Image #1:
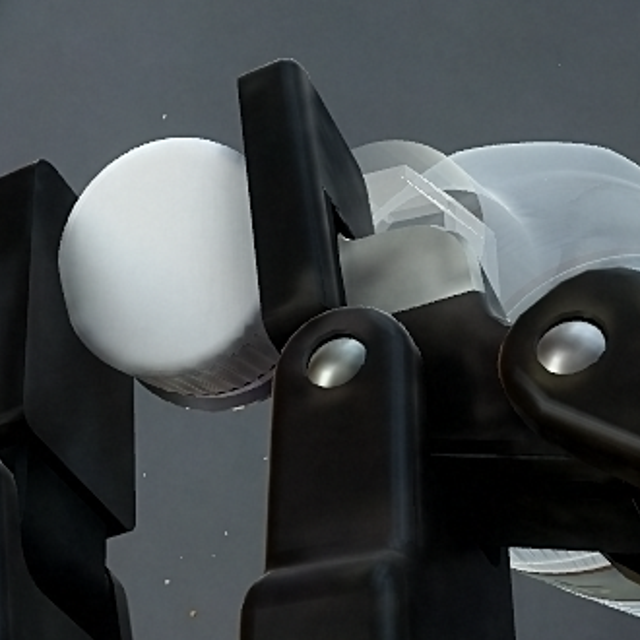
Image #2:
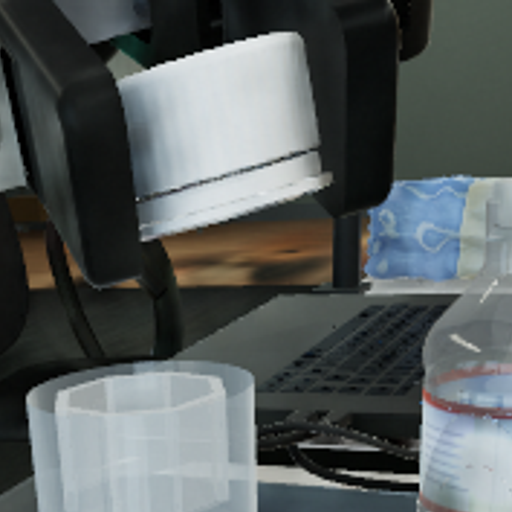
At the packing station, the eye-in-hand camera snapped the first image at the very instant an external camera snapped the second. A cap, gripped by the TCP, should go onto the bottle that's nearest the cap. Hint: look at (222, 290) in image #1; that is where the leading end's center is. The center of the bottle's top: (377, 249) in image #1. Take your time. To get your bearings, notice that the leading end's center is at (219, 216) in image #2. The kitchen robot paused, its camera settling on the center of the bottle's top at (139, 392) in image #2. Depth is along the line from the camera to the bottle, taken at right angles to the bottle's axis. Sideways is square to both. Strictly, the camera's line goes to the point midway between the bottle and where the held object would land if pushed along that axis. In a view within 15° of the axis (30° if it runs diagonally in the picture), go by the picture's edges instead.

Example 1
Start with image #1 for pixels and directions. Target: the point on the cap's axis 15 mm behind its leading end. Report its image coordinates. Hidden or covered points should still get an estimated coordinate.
(169, 256)

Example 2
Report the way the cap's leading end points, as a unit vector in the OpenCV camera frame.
[0.39, 0.25, 0.89]

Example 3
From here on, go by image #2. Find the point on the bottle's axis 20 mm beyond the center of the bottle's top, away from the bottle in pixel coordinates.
(127, 213)

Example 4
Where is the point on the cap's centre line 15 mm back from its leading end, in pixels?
(192, 78)

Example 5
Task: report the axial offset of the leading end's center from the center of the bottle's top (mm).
17.8 mm

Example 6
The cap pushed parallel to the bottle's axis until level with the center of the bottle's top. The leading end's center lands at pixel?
(223, 368)

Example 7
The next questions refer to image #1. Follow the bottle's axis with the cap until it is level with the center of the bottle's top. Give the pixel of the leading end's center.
(298, 332)

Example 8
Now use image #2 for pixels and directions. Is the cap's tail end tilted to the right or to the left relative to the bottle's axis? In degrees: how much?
left, 10 degrees

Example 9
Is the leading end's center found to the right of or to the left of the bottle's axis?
right

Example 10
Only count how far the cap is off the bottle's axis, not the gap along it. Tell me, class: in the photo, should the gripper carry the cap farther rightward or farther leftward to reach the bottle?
It should carry it farther leftward.

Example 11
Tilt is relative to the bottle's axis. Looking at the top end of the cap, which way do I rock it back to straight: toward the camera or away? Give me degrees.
Toward the camera, 4°

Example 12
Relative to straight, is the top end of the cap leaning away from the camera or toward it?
It leans 4 degrees away from the camera.

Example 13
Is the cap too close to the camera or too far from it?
Too far

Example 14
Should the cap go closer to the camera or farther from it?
Closer

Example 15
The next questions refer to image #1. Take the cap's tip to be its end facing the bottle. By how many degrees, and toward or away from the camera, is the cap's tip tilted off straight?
10 degrees, away from the camera.

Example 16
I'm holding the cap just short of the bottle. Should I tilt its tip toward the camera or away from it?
Toward the camera.
